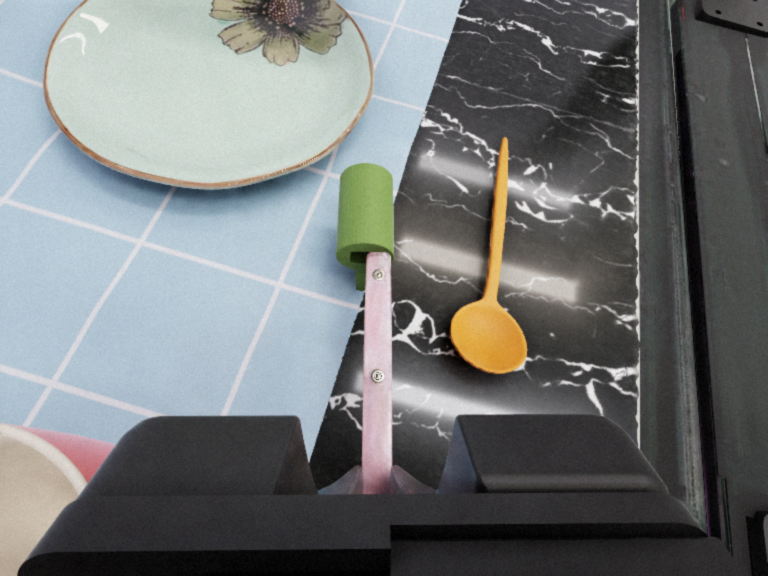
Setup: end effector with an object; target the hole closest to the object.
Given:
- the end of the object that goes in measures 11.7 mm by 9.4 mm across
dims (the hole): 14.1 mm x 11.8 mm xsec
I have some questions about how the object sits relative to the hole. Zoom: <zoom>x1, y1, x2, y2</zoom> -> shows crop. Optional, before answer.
<zoom>290, 220, 400, 330</zoom>
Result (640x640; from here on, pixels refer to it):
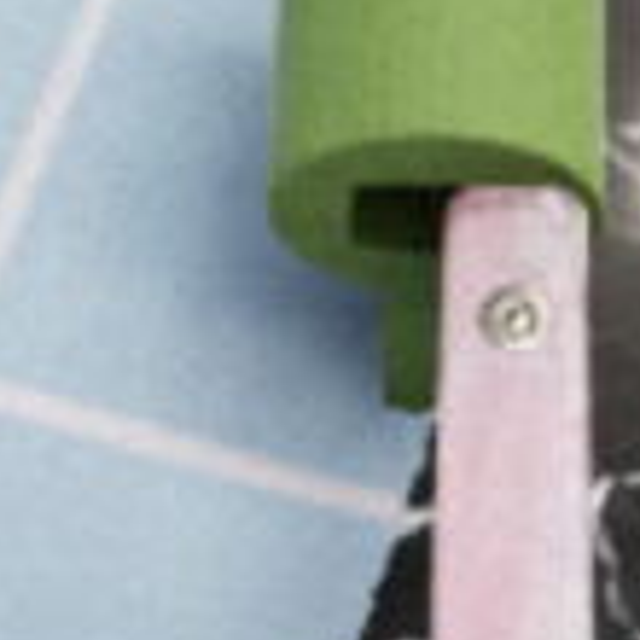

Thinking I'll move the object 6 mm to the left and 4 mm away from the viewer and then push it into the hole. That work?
No. Twist the object 3° clockwise, as seen from its rear end. Then make that move, and guide it straight in.
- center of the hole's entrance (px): (436, 219)
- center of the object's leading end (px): (514, 206)
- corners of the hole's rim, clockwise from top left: (352, 180), (528, 189), (515, 255), (349, 248)
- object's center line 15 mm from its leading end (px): (513, 374)
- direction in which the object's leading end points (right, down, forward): [0.00, -0.91, 0.41]

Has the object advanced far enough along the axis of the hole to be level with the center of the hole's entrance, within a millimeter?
yes
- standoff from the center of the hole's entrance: 1 mm
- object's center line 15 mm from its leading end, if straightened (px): (513, 374)
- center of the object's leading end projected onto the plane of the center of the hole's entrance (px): (514, 199)
